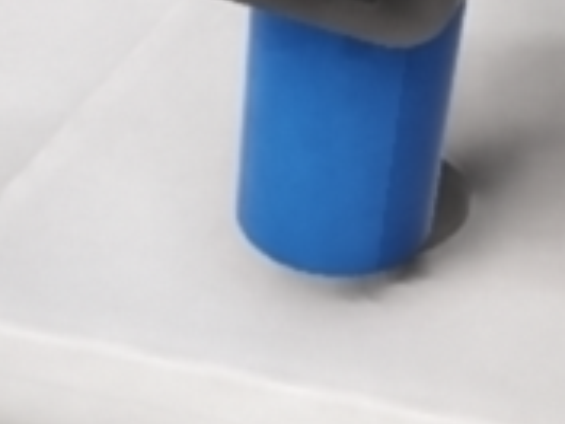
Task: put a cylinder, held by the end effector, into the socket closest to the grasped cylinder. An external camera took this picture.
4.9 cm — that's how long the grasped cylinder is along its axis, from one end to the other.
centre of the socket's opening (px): x=374, y=199
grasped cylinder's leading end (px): x=334, y=215
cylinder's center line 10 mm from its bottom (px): x=345, y=119
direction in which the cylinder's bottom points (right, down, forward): [-0.18, 0.81, 0.56]
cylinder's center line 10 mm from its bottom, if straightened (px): x=329, y=115
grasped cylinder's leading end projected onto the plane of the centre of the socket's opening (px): x=335, y=246

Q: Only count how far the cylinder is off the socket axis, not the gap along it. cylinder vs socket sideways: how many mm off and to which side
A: 3.5 mm, left

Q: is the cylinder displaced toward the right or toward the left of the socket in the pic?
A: toward the left

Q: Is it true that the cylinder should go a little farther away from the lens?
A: Yes

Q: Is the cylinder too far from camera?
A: No

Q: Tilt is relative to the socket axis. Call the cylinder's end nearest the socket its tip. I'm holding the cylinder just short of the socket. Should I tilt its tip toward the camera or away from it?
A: Toward the camera.

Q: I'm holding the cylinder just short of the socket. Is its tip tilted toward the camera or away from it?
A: Away from the camera.
